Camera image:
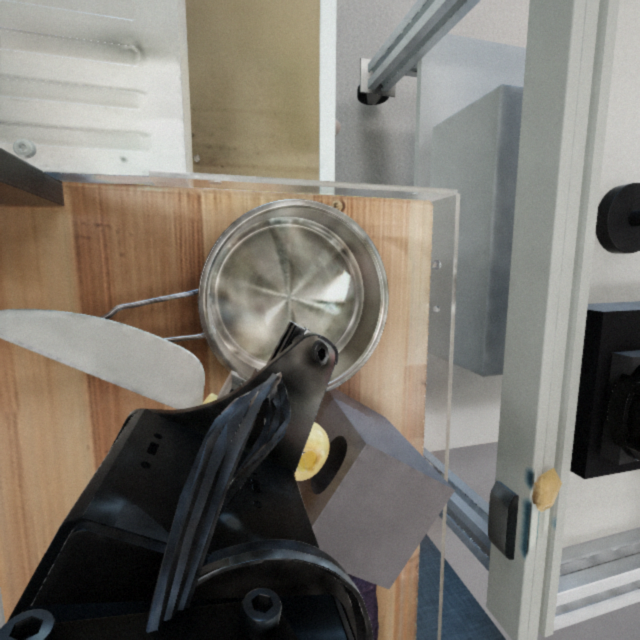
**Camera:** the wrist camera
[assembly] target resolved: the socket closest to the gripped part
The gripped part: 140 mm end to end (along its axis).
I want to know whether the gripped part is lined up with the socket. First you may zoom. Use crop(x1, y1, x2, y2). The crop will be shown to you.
crop(100, 330, 380, 610)
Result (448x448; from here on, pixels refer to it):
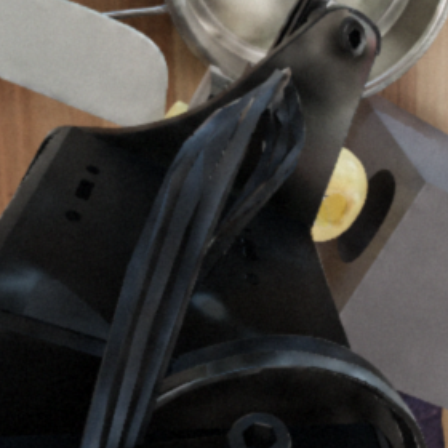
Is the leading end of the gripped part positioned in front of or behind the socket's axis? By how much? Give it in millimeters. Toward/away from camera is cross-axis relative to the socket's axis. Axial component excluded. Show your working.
Leading end at (358, 208), socket at (365, 214)
Gap along the axis ≈ 3.0 mm
Pushed straight in, it lands at (367, 213)
Its miss has a component of 0.7 px toward the viewer
Scale that way ≈ 1.79 px/mm
Offset = 0.7 / 1.79 = 0.4 mm
Answer: In front, 0.4 mm
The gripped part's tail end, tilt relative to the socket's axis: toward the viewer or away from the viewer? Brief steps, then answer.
Leading end at (358, 208)
50 mm back along its center line: (195, 130)
If it were straight, that would be at (199, 130)
The difference has a component of 4.4 px away from the viewer
At about 0.84 px/mm, that's 4.4 / 0.84 = 5.2 mm
Its tail end leans asin(5.2 / 50) = 6° that way, so its leading end points toward the viewer
Answer: Away
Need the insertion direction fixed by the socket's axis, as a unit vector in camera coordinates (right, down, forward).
[0.80, 0.51, 0.31]
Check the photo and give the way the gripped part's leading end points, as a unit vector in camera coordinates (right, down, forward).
[0.85, 0.49, 0.21]
